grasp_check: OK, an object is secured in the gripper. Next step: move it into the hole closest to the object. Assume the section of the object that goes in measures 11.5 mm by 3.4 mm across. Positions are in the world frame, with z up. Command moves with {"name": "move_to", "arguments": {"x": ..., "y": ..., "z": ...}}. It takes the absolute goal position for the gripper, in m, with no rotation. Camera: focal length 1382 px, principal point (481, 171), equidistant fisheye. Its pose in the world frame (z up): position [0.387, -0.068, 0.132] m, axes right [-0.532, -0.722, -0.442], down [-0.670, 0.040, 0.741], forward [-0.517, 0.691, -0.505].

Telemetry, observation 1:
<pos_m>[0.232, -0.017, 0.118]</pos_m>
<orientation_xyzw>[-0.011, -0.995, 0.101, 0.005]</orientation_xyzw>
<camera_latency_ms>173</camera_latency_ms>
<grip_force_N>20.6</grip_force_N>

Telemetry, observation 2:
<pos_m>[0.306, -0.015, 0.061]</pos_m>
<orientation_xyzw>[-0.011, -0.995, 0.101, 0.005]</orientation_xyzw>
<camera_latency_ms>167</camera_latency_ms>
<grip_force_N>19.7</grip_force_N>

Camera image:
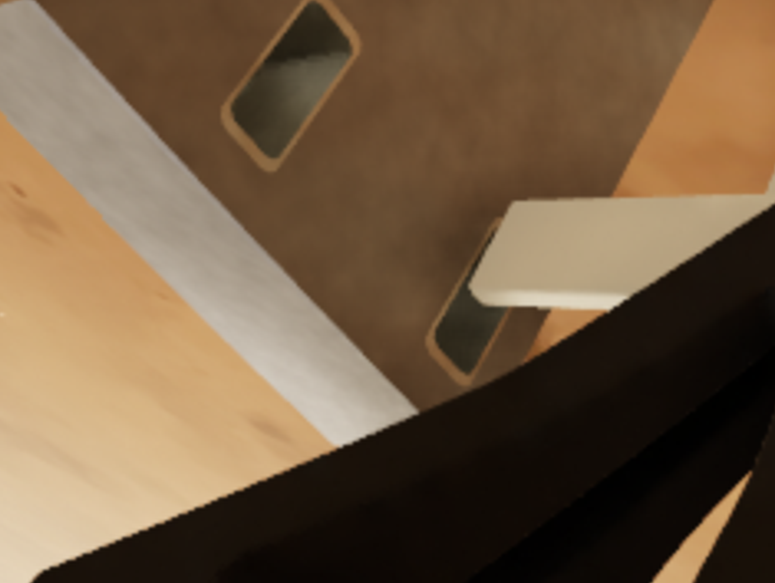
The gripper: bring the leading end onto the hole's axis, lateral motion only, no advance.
{"name": "move_to", "arguments": {"x": 0.302, "y": -0.015, "z": 0.064}}
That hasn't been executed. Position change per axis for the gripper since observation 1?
[0.074, 0.002, -0.057]
